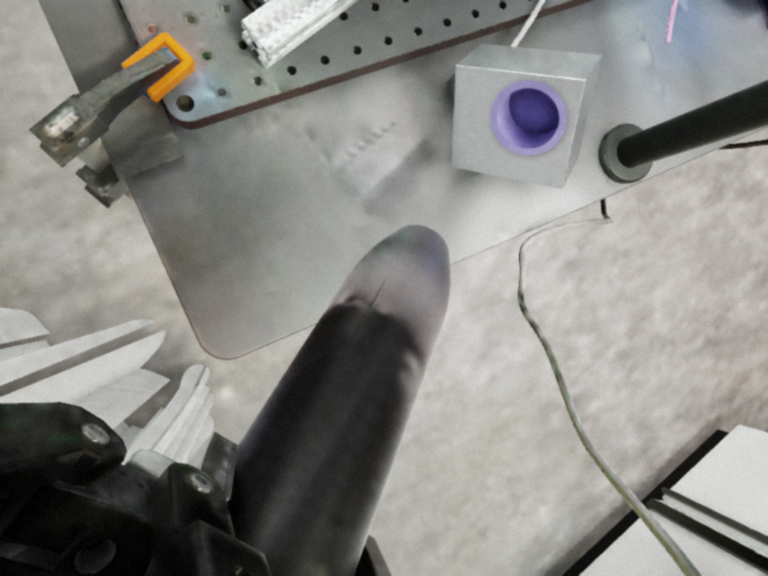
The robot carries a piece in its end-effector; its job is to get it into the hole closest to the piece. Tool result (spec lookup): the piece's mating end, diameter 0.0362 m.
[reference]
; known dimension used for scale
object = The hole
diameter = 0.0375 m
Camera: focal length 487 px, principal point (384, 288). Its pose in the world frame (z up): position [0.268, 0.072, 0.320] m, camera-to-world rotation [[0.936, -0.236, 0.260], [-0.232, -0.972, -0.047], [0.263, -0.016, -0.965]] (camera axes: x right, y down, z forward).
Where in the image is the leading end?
(420, 248)
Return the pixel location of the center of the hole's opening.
(527, 119)
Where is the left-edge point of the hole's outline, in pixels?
(497, 113)
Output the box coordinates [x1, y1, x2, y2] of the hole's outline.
[497, 88, 558, 148]
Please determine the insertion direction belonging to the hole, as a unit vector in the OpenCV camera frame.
[0.48, -0.60, 0.64]
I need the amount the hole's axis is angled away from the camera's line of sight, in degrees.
26
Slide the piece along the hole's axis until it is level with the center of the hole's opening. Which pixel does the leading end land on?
(523, 117)
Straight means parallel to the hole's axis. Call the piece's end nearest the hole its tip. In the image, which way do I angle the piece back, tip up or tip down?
Tip up
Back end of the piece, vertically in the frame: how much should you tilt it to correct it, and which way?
3°, down
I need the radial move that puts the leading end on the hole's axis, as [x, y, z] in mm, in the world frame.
[1.8, -2.1, 0.9]
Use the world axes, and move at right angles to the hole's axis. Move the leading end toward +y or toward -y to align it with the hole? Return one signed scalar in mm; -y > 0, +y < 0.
2.1
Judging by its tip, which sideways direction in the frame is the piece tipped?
Left
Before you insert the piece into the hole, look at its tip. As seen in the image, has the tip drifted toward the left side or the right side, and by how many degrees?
The left side, 9 degrees
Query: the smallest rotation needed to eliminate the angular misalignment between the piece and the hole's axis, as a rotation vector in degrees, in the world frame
[2, -8, -5]
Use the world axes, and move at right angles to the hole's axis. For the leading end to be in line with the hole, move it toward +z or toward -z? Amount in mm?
0.9 mm +z
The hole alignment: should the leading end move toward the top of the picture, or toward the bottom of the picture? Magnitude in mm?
0.9 mm down
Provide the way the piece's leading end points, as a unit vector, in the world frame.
[0.64, 0.48, -0.60]
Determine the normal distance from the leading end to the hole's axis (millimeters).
2.9
